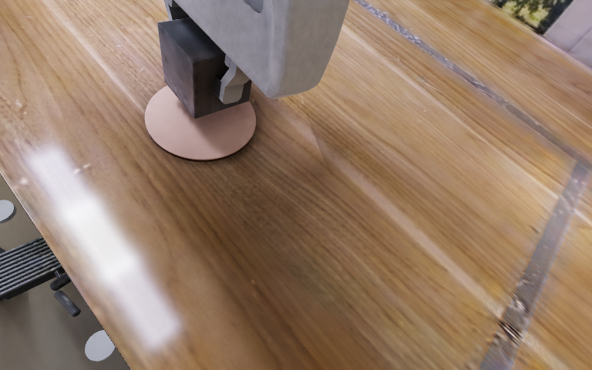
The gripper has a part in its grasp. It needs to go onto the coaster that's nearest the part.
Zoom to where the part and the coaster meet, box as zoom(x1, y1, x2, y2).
zoom(60, 0, 310, 250)
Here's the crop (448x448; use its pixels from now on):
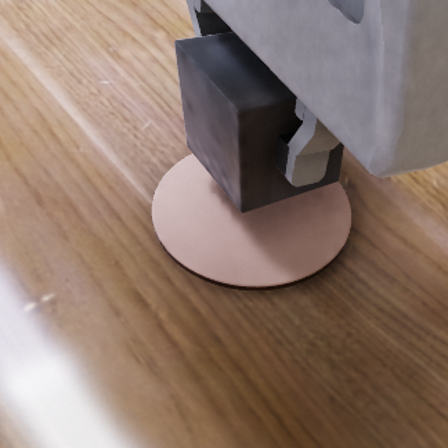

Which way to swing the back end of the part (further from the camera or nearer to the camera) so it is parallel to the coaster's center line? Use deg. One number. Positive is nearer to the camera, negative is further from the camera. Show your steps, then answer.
If it were straight, the part would be seen about 47° from end-on
It's seen about 51° from end-on
Its back end leans 51 - 47 = 4° further from the camera, so its lower end points nearer to the camera
Final answer: 4

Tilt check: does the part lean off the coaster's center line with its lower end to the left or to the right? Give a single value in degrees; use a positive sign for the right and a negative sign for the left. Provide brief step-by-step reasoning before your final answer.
Lower end at (264, 164)
50 mm back along its center line: (265, 70)
If it were straight, that would be at (261, 75)
The difference has a component of 4.4 px to the right
At about 2.43 px/mm, that's 4.4 / 2.43 = 1.8 mm
Its back end leans asin(1.8 / 50) = 2° that way, so its lower end points to the left
Final answer: -2

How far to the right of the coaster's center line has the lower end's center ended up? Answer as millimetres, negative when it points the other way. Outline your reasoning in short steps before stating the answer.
Lower end at (264, 164), coaster at (256, 207)
Gap along the axis ≈ 16.1 mm
Pushed straight on, it lands at (265, 187)
Its miss has a component of 10.5 px to the right
Scale that way ≈ 2.0 px/mm
Offset = 10.5 / 2.0 = 5.2 mm
Final answer: 5.2

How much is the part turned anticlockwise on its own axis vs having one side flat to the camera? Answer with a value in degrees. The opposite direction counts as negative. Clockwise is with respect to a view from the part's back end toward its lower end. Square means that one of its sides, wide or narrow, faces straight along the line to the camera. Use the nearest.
31

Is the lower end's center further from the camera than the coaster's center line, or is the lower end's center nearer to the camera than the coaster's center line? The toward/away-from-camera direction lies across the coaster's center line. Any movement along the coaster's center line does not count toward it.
Further

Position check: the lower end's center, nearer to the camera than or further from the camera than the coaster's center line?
Further

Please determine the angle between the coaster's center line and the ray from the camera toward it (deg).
43

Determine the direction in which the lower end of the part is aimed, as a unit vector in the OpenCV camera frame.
[-0.23, 0.57, 0.79]

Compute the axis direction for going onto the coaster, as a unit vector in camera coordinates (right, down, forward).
[-0.21, 0.51, 0.84]

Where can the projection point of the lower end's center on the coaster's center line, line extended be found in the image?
(254, 184)
